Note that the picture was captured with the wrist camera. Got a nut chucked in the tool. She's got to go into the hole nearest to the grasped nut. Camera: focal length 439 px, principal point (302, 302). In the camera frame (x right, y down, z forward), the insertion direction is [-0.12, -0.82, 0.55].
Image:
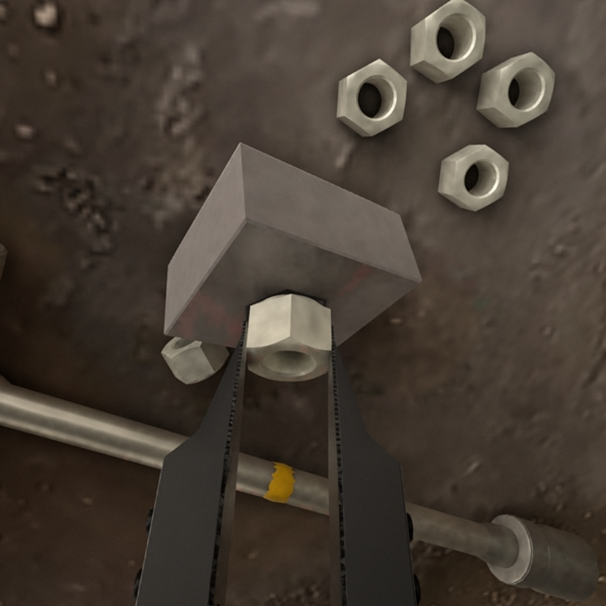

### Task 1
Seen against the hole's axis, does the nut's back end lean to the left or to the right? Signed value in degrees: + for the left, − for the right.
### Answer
+8
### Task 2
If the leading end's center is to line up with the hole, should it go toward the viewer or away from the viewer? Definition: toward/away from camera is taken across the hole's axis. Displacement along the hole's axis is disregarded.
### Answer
Away
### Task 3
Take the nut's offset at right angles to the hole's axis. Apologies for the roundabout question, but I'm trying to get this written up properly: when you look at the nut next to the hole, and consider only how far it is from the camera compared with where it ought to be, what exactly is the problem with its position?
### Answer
It's too close to the camera
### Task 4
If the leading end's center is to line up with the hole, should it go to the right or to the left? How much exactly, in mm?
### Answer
1.1 mm left
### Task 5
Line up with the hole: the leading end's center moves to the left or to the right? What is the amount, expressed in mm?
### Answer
1.1 mm left
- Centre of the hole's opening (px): (285, 315)
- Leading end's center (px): (290, 315)
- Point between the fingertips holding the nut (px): (288, 326)
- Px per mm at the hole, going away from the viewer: 1.9
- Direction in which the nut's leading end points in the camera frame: [0.01, -0.82, 0.58]
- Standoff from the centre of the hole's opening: 5.5 mm
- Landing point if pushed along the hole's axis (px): (287, 297)
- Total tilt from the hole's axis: 8 degrees
